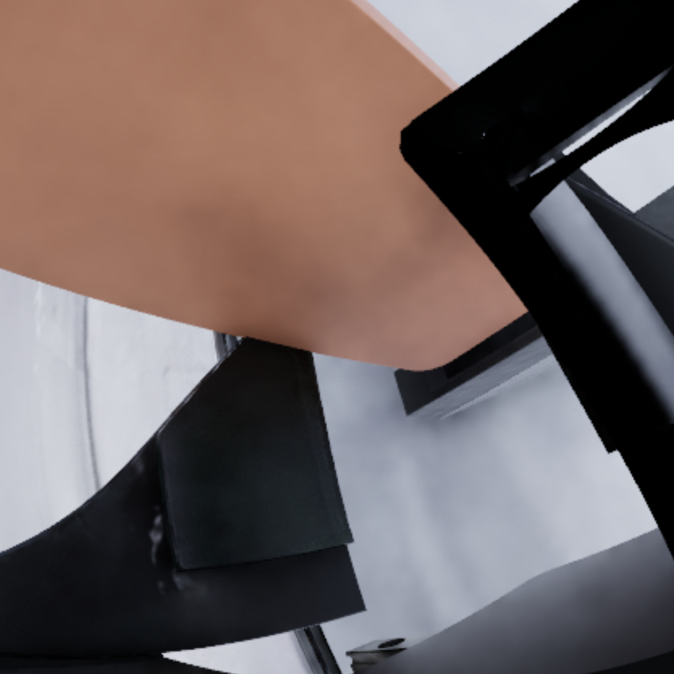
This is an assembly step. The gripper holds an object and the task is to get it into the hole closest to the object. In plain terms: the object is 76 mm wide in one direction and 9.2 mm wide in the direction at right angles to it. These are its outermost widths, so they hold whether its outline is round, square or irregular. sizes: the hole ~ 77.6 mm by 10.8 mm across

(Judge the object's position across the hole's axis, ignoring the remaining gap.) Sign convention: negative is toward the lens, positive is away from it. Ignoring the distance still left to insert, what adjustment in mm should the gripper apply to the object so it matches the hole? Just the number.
-2.0
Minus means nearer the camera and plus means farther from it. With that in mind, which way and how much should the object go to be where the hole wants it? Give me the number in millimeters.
-2.0 mm
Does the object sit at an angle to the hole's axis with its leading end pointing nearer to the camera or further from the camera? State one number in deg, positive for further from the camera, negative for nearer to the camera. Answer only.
-0.2
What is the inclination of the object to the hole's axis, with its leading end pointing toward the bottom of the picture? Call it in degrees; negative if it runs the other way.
-1.1
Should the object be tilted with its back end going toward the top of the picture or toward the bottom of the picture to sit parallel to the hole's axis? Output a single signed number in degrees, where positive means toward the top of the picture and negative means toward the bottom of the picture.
1.1
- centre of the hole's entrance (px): (528,313)
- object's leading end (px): (511,307)
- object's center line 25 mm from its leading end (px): (468,289)
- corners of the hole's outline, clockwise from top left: (438,354), (616,237), (632,263), (447,379)
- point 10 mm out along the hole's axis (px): (514,306)
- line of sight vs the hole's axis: 29.5°
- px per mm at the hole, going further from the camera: 2.6
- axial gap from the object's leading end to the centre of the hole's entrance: 8.1 mm
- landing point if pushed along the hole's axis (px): (522,312)
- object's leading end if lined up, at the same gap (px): (517,308)
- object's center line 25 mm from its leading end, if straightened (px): (469,287)
